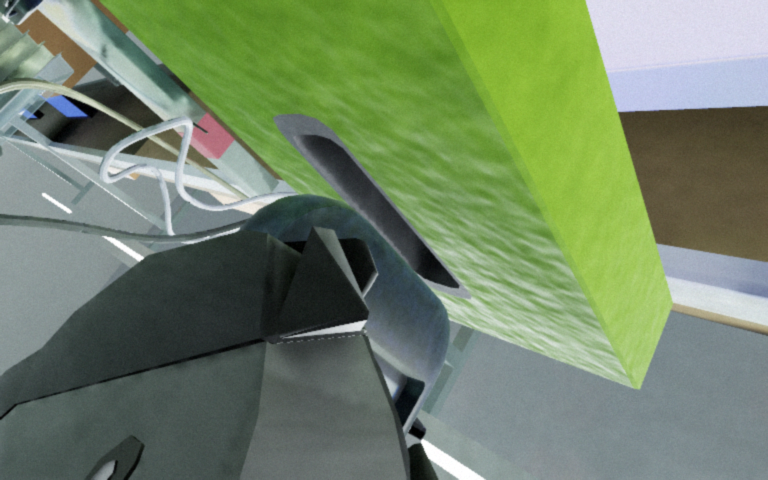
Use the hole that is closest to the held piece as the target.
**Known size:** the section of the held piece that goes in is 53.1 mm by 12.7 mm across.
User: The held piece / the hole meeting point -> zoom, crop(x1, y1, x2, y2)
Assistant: crop(190, 0, 600, 410)
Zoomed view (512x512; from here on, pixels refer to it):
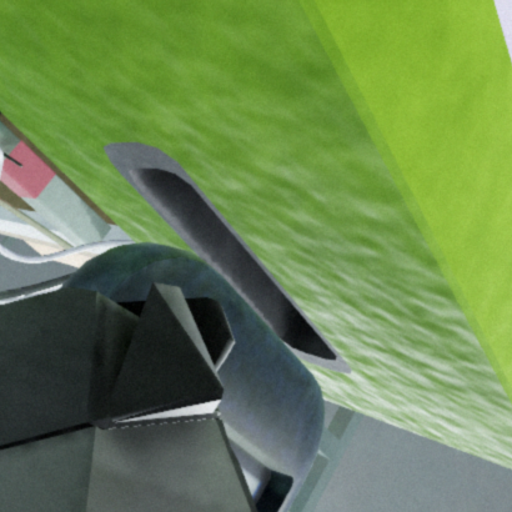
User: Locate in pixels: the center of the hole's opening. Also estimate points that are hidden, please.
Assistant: (244, 277)
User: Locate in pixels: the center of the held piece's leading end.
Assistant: (251, 318)
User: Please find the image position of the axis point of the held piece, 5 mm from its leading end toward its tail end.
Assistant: (235, 345)
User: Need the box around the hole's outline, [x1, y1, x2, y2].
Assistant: [119, 167, 343, 364]
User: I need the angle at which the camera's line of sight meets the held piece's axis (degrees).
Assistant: 74.2
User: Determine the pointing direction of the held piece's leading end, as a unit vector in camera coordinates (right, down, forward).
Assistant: [0.52, -0.81, 0.29]
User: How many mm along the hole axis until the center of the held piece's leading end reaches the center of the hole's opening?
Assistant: 9.3 mm
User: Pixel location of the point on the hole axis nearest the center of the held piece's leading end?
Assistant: (217, 320)
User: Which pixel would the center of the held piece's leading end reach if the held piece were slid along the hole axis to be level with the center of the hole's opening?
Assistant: (281, 270)
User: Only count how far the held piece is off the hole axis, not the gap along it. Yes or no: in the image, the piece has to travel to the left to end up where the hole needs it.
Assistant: Yes
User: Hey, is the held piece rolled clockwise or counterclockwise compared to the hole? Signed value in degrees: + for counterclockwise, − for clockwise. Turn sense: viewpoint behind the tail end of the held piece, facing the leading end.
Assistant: -0.6
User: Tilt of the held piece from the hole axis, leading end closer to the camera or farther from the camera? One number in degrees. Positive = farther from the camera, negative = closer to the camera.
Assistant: -0.3
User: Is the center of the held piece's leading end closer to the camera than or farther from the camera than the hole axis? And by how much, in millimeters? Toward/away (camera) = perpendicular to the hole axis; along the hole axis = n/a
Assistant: 12.6 mm closer
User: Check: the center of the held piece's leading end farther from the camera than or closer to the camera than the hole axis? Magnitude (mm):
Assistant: 12.6 mm closer
